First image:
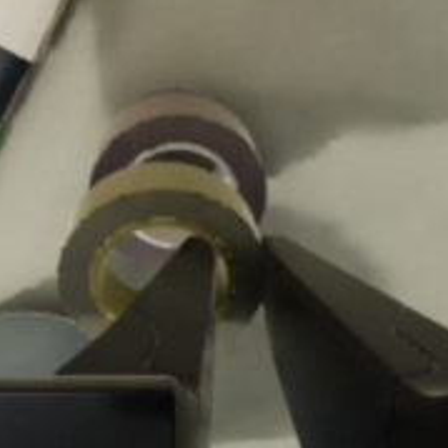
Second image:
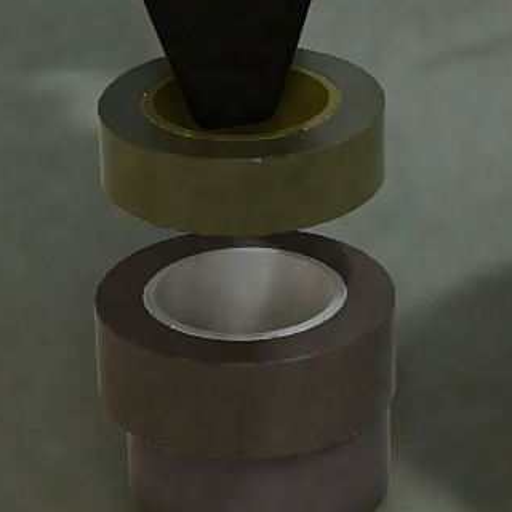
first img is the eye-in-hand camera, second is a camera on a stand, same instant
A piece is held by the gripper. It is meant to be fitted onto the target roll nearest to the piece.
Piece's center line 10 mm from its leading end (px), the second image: [241, 106]
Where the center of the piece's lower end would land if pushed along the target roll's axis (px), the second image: [247, 304]
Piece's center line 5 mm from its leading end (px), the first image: [162, 262]
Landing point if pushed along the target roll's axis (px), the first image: [161, 199]
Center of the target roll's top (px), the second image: [244, 291]
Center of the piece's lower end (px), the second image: [244, 175]
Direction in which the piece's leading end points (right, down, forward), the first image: [0.00, -0.37, 0.93]
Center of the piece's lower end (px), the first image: [161, 247]
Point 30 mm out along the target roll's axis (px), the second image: [238, 90]
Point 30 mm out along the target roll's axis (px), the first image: [183, 280]
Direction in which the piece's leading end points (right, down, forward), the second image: [0.02, 0.89, 0.45]

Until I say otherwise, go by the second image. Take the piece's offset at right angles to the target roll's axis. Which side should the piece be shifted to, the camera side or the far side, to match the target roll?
The far side, 3.7 mm.
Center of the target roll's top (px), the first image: [177, 198]

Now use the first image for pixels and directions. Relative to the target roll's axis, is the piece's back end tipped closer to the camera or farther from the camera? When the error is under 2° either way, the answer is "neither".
neither
